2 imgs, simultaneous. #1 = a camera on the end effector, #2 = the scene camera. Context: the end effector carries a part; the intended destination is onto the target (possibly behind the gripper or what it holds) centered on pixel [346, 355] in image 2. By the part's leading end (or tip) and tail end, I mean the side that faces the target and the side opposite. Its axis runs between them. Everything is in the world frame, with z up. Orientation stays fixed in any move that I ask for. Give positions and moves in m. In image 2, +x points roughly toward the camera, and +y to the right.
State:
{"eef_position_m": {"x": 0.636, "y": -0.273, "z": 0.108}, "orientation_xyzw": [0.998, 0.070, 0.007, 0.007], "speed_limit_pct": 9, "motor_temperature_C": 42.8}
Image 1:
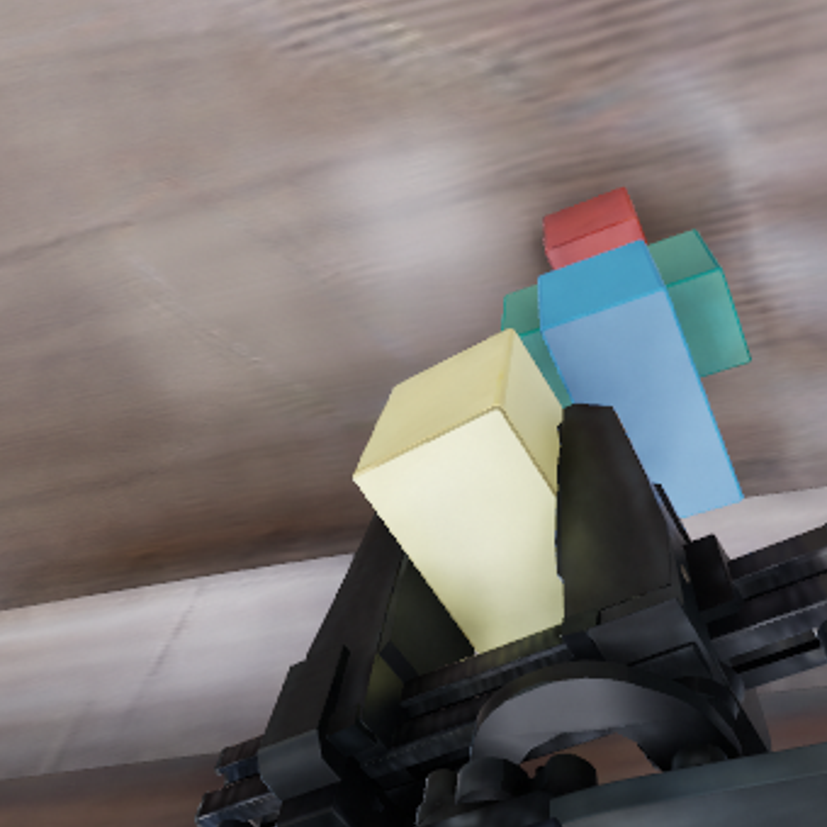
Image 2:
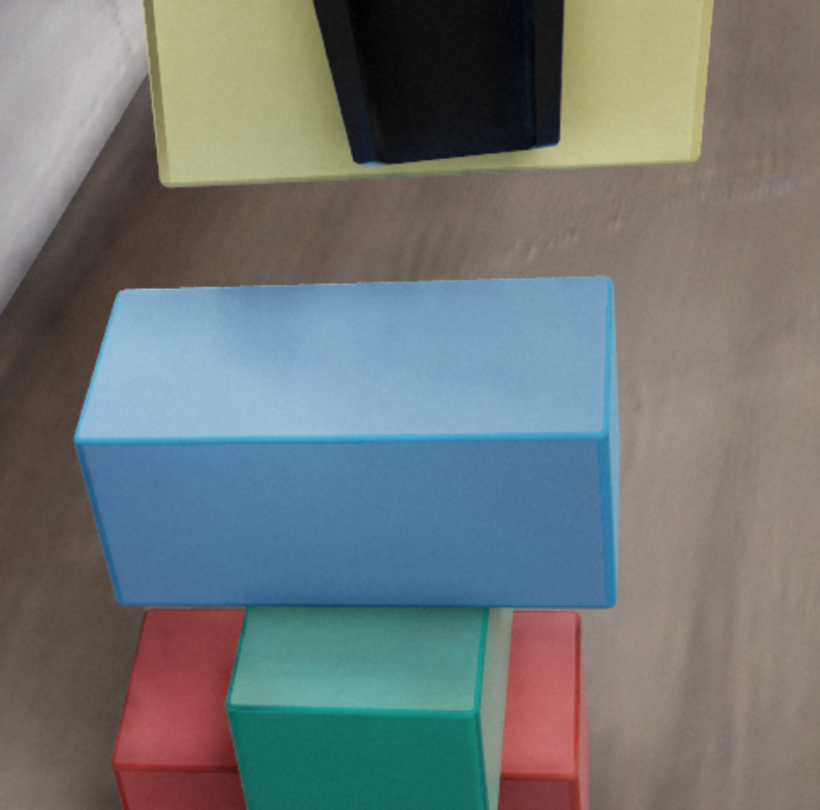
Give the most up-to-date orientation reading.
[0.998, 0.070, 0.007, 0.007]

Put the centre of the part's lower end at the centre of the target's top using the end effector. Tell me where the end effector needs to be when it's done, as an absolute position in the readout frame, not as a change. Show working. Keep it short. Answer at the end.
Now at {"x": 0.636, "y": -0.273, "z": 0.108}
Move by {"x": 0.025, "y": -0.008, "z": -0.016}
x: 0.636 + 0.025 = 0.661
y: -0.273 - 0.008 = -0.281
z: 0.108 - 0.016 = 0.092
Answer: {"x": 0.661, "y": -0.281, "z": 0.092}

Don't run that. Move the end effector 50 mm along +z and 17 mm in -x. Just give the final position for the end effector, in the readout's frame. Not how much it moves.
{"x": 0.619, "y": -0.273, "z": 0.158}
